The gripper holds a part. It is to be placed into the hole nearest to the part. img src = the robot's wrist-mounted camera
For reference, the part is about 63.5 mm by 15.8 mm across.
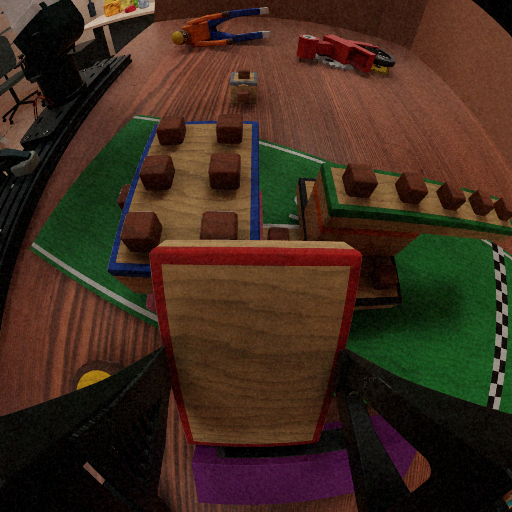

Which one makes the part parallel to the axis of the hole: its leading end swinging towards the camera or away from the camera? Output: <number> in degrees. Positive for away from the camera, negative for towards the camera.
-15.7
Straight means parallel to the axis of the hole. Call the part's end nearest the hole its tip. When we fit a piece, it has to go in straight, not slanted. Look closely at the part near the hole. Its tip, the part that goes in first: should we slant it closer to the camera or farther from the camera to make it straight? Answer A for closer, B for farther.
A
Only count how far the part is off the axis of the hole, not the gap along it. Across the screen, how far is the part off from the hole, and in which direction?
19 mm to the left
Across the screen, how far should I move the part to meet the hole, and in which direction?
19 mm to the right
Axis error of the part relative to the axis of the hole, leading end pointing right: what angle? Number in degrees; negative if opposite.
-1.3
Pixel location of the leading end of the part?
(252, 435)
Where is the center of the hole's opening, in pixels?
(289, 444)
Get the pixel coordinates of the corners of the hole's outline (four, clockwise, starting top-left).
(224, 434), (345, 427), (356, 446), (222, 456)
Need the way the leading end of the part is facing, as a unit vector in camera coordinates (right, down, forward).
[-0.02, 0.96, 0.28]
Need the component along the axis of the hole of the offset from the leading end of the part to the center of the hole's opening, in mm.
4 mm
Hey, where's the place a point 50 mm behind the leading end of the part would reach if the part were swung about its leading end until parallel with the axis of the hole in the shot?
(254, 346)
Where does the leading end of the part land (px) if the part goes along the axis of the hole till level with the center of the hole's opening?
(252, 440)
